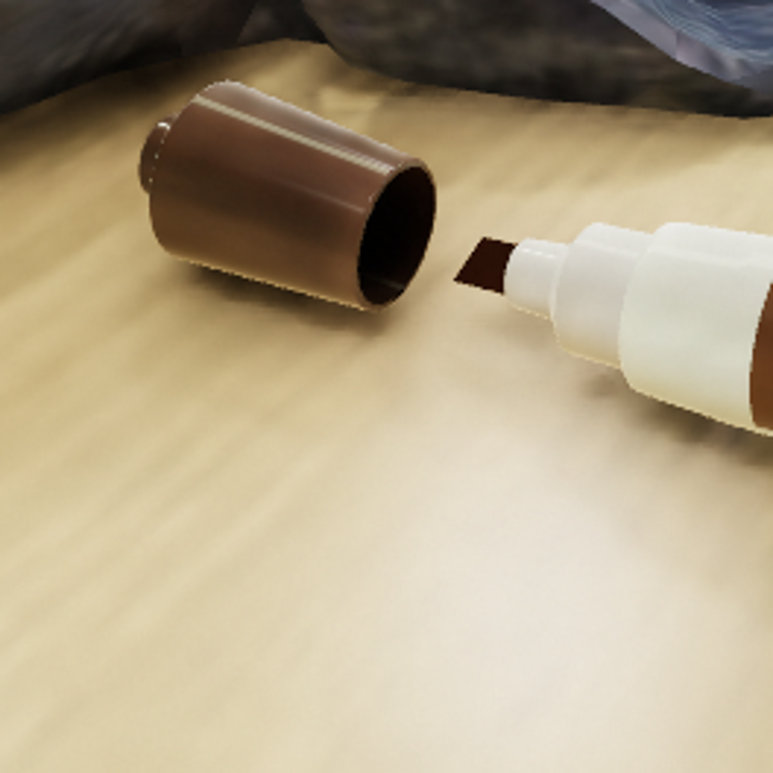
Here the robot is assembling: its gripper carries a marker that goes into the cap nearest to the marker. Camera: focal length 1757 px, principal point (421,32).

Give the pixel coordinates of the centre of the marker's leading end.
(460,262)

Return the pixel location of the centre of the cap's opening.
(397,235)

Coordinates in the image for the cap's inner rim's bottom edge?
(373,305)

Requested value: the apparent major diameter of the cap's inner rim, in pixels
144

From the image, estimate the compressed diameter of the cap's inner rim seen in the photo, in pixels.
63

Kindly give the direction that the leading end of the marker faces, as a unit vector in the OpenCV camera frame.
[-0.85, -0.15, 0.51]

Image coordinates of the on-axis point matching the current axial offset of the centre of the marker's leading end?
(447,253)

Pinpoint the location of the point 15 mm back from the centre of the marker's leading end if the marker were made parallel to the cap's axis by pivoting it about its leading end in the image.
(599,311)

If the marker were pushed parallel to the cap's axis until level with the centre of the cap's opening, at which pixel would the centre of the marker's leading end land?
(410,245)

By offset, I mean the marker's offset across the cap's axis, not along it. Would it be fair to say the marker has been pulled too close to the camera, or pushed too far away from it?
pushed

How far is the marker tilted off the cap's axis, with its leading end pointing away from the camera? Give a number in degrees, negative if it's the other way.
4

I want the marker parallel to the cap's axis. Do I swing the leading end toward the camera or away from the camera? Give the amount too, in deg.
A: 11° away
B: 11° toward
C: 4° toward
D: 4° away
C

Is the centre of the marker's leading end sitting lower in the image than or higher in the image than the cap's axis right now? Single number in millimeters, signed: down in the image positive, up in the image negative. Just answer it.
0.5
